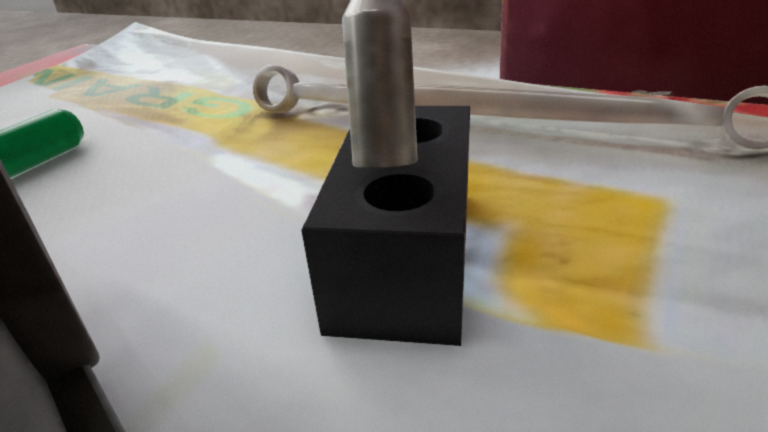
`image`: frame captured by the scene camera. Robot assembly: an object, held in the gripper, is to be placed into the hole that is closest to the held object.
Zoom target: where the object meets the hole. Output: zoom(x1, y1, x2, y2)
zoom(230, 10, 530, 310)
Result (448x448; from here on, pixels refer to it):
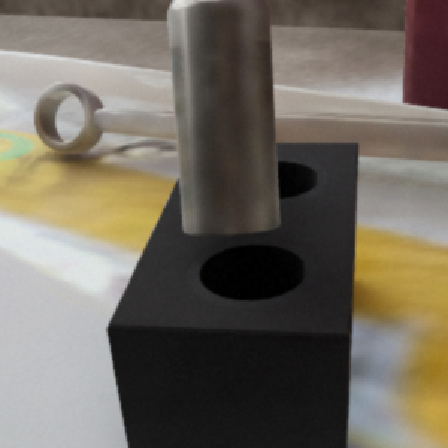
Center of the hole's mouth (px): (252, 271)
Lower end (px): (231, 230)
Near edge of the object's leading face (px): (231, 236)
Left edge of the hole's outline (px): (199, 274)
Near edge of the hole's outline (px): (254, 300)
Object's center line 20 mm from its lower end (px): (225, 111)
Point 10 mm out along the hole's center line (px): (249, 219)
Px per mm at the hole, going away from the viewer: 3.0
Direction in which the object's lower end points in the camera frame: [0.05, 0.98, 0.21]
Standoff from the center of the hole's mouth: 6 mm
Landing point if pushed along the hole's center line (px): (233, 258)
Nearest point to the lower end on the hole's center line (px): (250, 241)
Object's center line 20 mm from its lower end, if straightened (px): (223, 119)
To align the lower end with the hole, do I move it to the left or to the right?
Right
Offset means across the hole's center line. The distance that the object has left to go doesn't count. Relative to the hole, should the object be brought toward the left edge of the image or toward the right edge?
It should be brought toward the right edge.
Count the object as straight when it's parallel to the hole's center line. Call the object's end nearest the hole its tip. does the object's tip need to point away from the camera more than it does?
yes
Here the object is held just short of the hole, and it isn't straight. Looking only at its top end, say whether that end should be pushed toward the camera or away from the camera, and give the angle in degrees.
Toward the camera, 22.0°
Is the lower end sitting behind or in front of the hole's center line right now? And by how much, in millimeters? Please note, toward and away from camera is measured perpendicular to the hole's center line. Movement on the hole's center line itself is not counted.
Behind, 5 mm
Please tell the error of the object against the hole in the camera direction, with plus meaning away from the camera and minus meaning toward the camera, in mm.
+5 mm
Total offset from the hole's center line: 6 mm
